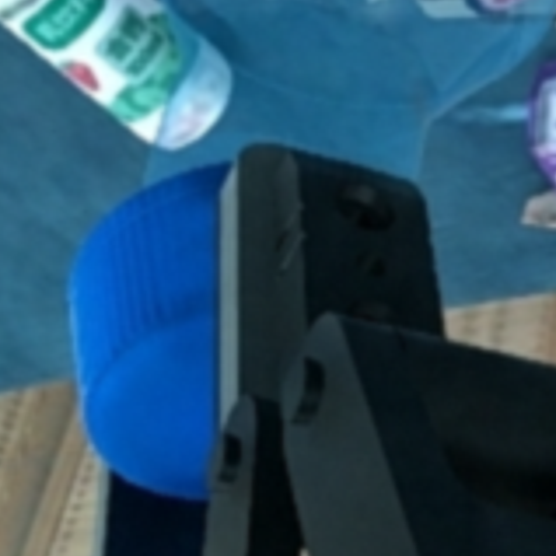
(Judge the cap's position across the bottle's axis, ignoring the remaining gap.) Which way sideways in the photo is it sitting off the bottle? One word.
left
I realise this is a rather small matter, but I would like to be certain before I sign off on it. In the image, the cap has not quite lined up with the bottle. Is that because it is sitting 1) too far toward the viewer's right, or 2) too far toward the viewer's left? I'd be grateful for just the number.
2
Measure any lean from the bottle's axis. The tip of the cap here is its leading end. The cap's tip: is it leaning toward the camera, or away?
away
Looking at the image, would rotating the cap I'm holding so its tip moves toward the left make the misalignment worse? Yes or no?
Yes
